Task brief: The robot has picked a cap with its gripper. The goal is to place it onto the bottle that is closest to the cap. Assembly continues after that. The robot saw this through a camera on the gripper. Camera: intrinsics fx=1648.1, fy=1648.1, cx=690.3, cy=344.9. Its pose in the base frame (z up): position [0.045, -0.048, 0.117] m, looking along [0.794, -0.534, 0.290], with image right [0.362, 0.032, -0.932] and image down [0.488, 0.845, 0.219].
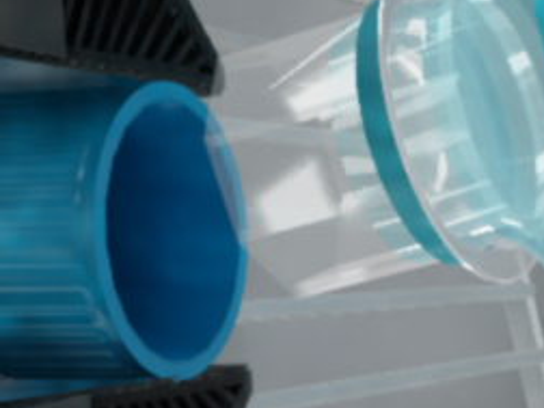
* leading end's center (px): [178, 232]
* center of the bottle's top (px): [281, 173]
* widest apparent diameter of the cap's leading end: 301 px
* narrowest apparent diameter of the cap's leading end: 152 px
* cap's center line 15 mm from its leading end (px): [50, 236]
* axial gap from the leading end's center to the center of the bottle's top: 16.2 mm
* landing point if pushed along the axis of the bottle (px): [311, 194]
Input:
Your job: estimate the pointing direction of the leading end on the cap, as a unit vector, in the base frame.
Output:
[0.19, 0.12, -0.97]
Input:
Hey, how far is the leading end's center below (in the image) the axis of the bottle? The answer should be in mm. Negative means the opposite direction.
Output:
2.8
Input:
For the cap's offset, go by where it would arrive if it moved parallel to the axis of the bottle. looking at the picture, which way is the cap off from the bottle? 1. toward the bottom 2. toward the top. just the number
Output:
1
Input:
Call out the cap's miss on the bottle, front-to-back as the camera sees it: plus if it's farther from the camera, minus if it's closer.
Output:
+4.6 mm
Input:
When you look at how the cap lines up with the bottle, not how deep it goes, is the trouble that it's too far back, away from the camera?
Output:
Yes
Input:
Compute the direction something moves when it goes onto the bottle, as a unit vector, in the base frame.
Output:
[0.00, 0.00, -1.00]
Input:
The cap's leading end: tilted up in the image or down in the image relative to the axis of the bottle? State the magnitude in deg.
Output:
down, 12.5°
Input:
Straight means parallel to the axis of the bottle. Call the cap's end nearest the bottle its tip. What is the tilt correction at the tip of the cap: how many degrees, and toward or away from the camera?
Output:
3.0° toward the camera
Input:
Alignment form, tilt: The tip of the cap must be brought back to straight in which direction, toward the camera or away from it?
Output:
The tip must be brought back 3.0° toward the camera.
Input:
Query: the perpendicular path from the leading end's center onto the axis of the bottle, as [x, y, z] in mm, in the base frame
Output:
[-5.3, 1.1, 0.0]
